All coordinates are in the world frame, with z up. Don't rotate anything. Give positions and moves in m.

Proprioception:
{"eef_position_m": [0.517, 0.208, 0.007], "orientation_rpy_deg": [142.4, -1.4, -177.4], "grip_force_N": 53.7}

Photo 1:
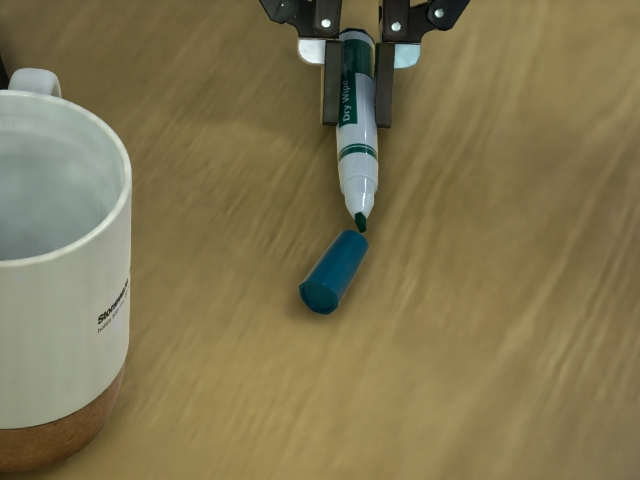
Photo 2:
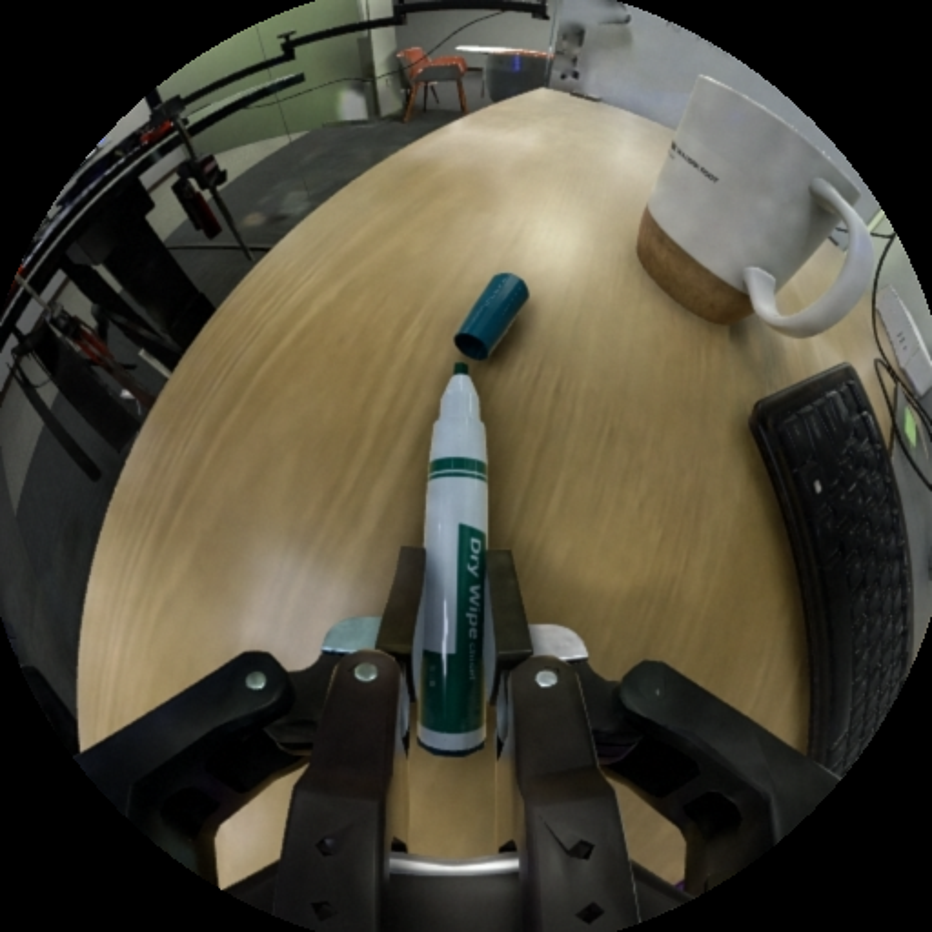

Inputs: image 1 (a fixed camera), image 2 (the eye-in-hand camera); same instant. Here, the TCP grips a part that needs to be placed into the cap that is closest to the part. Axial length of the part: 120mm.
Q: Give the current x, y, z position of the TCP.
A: [0.517, 0.208, 0.007]
